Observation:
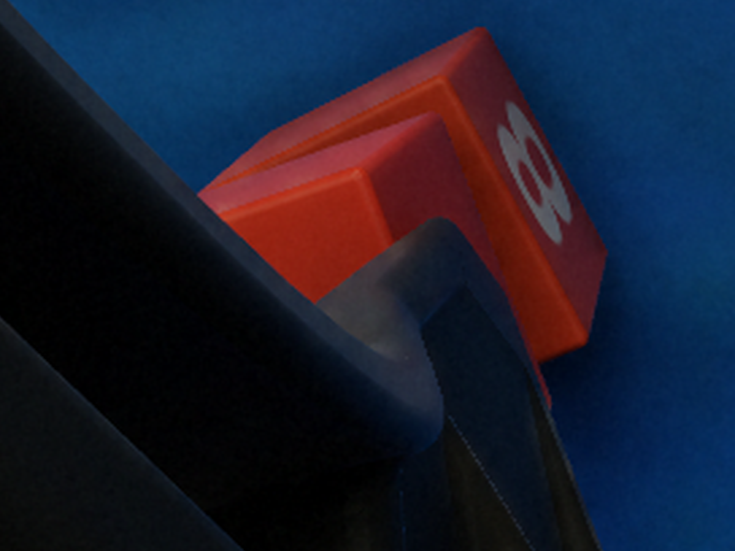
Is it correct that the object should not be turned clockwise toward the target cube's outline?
Yes

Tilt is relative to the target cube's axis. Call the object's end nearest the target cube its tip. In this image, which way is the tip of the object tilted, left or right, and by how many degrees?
Right, 3 degrees

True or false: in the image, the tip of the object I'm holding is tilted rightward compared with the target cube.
True

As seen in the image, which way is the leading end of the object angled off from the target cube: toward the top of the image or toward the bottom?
bottom

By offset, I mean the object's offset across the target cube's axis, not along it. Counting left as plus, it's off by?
1.8 mm

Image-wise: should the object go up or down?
Up
